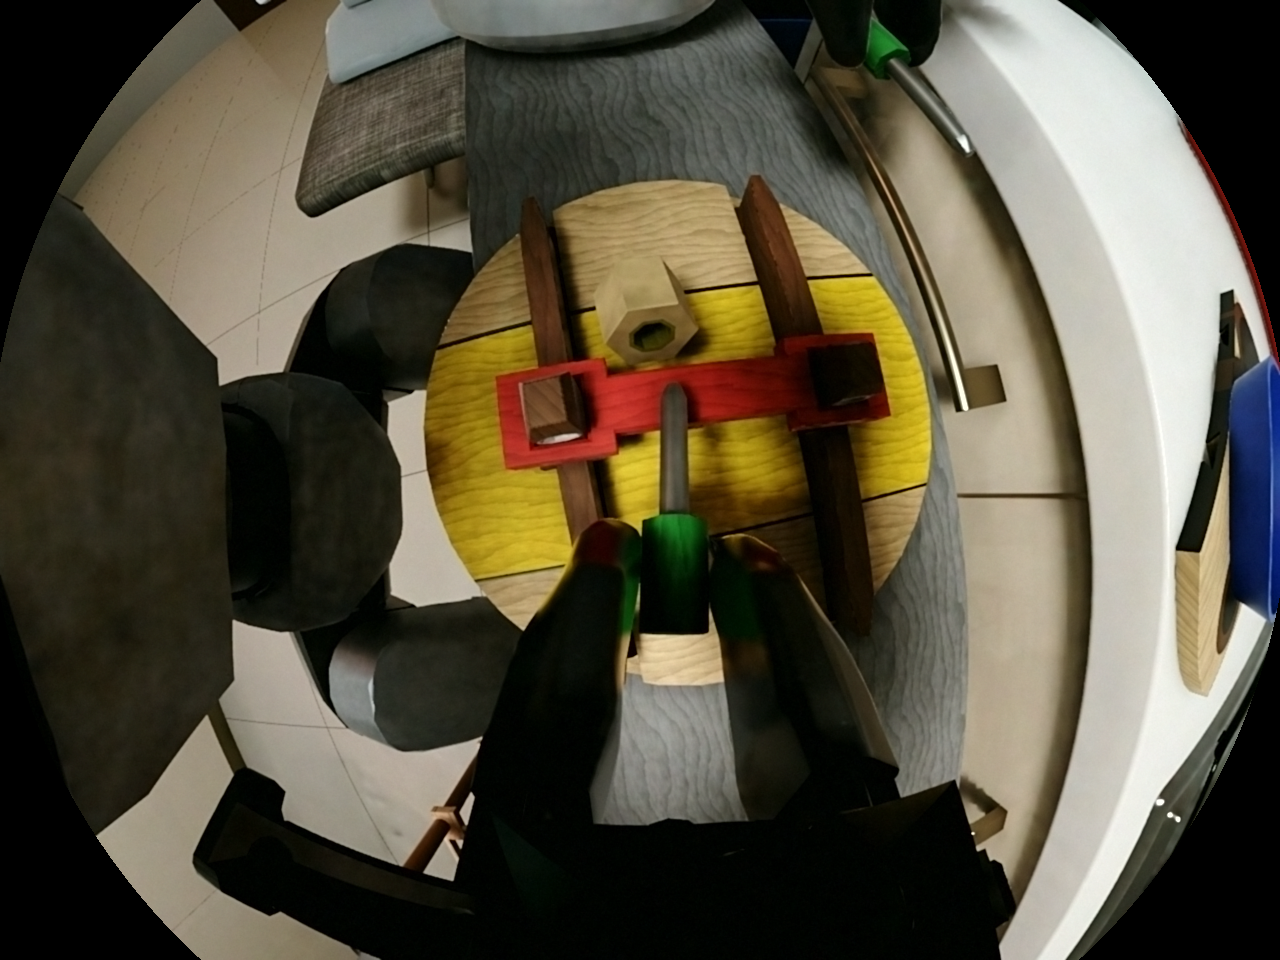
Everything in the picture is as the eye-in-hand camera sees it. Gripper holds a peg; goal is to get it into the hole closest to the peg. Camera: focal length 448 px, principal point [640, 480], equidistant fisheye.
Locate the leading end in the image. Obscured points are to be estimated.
[673, 385]

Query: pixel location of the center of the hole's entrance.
[652, 336]

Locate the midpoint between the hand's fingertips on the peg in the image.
[673, 551]

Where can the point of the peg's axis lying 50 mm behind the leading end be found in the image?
[673, 572]

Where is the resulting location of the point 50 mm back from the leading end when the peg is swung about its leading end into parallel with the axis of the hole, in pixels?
[724, 566]

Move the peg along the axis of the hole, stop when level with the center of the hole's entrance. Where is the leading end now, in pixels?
[659, 340]

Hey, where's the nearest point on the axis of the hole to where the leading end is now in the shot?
[666, 382]

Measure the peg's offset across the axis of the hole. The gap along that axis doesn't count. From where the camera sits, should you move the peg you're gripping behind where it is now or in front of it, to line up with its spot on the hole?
In front

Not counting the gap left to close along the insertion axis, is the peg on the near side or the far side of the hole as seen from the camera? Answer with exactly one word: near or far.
far

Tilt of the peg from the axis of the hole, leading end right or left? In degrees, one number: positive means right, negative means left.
13

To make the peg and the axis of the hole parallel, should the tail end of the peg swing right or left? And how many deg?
Right, 13 degrees
